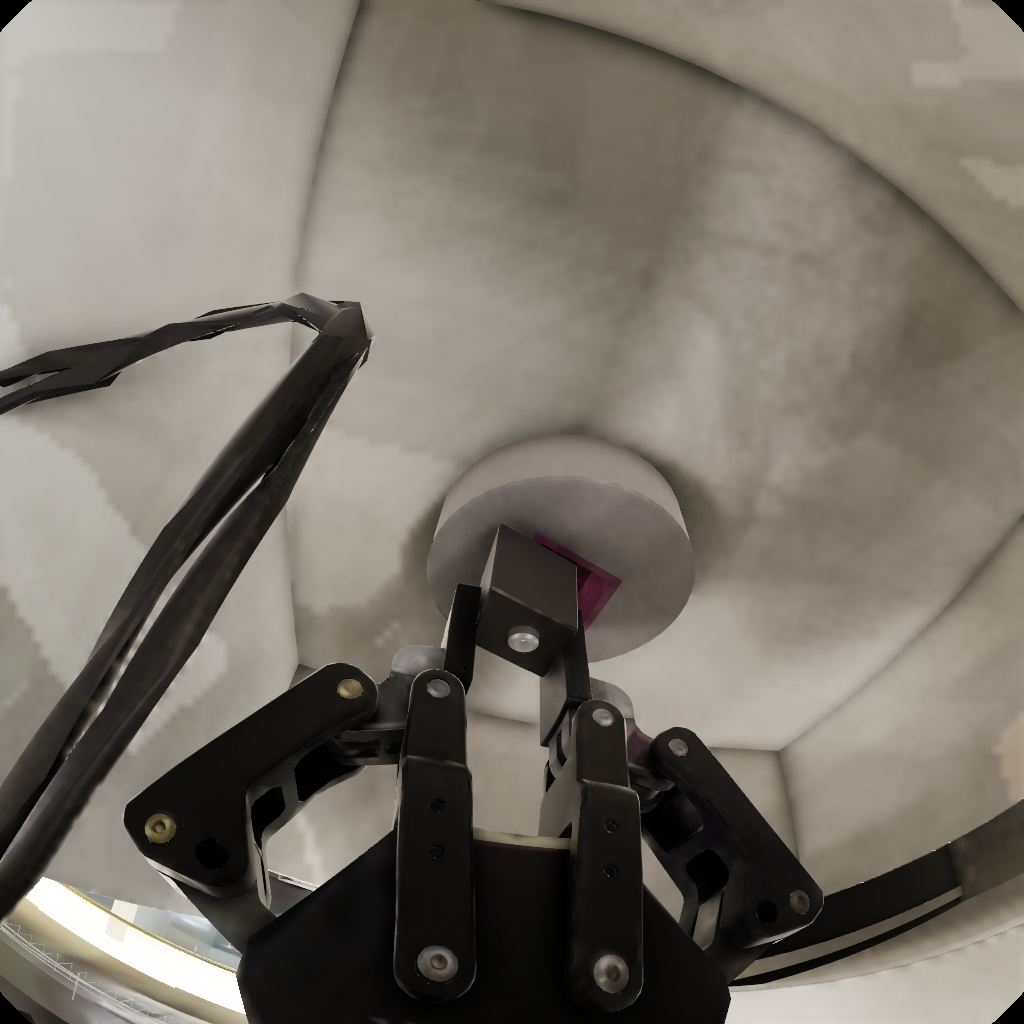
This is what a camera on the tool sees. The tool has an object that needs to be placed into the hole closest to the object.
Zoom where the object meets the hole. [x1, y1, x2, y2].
[370, 420, 680, 730]
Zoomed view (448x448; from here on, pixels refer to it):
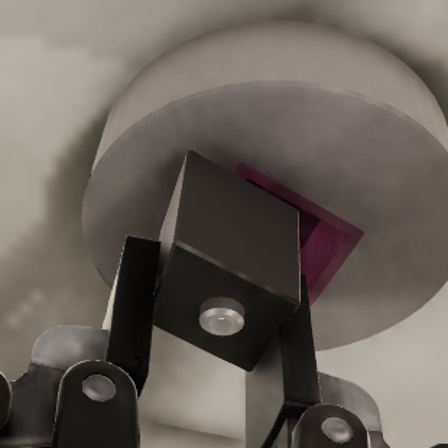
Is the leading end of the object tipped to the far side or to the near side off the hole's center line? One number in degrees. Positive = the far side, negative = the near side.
0.8
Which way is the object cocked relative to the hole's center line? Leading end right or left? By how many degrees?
0.2° right
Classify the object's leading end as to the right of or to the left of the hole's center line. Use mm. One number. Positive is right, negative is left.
-11.2
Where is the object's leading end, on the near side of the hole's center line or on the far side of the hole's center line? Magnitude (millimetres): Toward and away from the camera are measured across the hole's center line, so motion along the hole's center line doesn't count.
11.9 mm to the near side
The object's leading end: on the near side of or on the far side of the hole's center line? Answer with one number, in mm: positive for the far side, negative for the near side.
-11.9
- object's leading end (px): (224, 220)
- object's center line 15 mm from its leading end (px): (220, 275)
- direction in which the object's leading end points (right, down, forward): [0.08, -0.60, 0.79]
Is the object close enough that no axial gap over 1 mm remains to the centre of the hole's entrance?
no
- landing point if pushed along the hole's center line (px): (225, 206)
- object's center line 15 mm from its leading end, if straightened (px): (220, 275)
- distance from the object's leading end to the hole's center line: 16.3 mm
